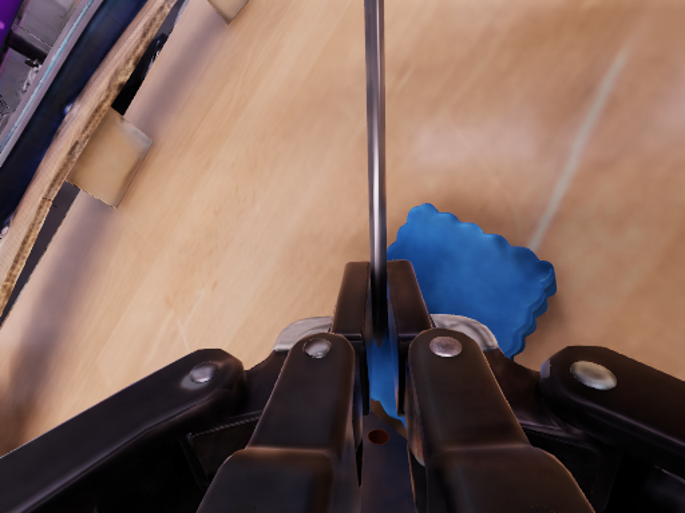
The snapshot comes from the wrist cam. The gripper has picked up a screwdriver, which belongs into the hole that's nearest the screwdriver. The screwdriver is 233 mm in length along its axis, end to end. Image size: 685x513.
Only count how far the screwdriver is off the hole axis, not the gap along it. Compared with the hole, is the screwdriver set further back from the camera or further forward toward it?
Further back
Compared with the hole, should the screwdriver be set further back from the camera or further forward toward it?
Further forward
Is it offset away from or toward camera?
Away
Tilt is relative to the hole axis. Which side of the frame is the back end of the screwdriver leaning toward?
Left
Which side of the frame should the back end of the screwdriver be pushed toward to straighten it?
Right
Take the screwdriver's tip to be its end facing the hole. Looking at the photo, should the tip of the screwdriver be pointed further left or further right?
It should be pointed further left.
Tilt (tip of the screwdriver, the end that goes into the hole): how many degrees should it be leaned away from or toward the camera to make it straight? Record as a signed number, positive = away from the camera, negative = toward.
-5°
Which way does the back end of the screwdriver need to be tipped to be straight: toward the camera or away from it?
The back end needs to be tipped away from the camera.
